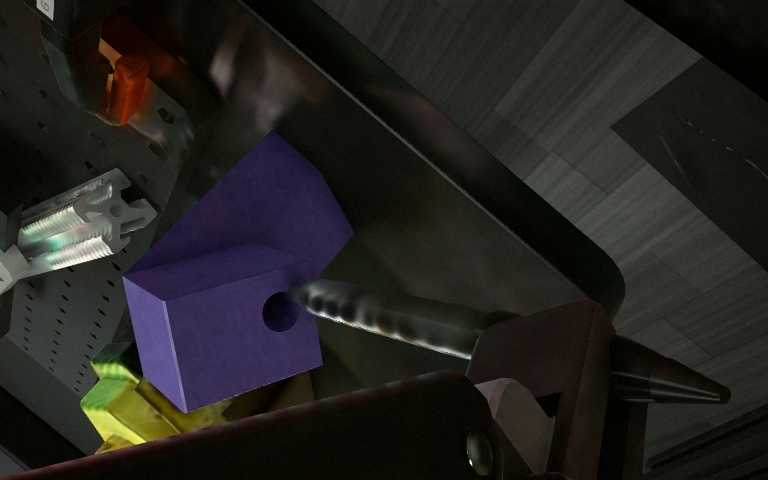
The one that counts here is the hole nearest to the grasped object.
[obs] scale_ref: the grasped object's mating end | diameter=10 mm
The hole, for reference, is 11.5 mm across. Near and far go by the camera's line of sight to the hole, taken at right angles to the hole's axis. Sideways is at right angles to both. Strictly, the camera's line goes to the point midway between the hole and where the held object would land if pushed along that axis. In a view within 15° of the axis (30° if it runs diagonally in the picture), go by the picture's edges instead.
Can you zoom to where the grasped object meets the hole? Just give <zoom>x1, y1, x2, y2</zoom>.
<zoom>230, 220, 380, 370</zoom>
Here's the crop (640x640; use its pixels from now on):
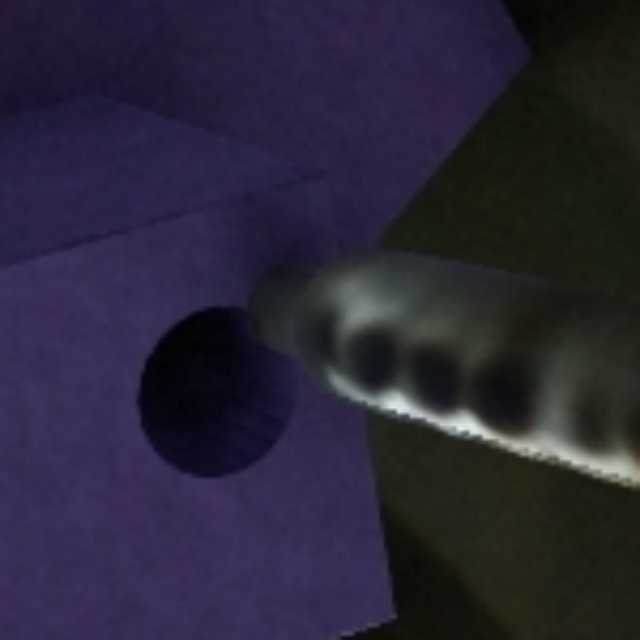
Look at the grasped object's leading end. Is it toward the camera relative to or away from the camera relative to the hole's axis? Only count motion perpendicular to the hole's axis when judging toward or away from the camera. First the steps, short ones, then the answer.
Leading end at [289, 307], hole at [218, 391]
Gap along the axis ≈ 1.6 mm
Pushed straight in, it lands at [278, 303]
Its miss has a component of 17.4 px away from the camera
Scale that way ≈ 13.31 px/mm
Offset = 17.4 / 13.31 = 1.3 mm
So: Away
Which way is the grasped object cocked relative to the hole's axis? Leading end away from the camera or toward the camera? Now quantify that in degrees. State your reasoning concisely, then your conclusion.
If it were straight, the grasped object would be seen about 29° from end-on
It's seen about 23° from end-on
Its tail end leans 29 - 23 = 6° toward the camera, so its leading end points away from the camera
So: Away, 6 deg
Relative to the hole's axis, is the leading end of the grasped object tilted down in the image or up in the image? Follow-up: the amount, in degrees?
Down, 3 deg
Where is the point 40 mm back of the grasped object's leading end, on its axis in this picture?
[562, 374]
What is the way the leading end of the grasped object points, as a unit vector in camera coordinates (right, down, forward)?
[-0.47, -0.04, 0.88]
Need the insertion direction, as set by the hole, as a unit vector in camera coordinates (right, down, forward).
[-0.54, -0.14, 0.83]
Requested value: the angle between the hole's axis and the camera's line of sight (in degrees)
29 deg
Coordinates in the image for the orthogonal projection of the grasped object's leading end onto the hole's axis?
[229, 397]
